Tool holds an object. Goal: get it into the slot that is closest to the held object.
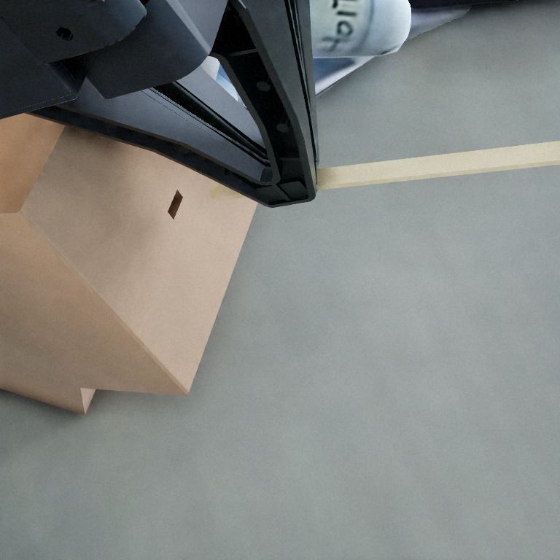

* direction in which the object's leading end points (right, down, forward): [-0.91, 0.06, 0.41]

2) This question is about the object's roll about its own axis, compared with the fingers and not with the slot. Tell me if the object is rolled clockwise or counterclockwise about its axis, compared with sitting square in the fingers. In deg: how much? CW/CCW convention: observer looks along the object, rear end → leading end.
1 deg clockwise
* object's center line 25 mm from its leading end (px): [299, 181]
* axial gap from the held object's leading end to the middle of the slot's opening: 11.1 mm

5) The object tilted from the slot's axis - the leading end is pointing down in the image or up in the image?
down

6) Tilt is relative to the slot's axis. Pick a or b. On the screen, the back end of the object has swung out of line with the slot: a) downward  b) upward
b
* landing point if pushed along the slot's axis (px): [175, 193]
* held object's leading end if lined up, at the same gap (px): [211, 202]
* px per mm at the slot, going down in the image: 3.8
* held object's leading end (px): [210, 191]
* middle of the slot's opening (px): [175, 204]

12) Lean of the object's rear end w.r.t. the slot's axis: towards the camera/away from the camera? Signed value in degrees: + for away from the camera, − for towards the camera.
4

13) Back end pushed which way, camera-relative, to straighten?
Toward the camera.
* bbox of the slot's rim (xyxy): [167, 189, 183, 219]
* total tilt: 5 deg
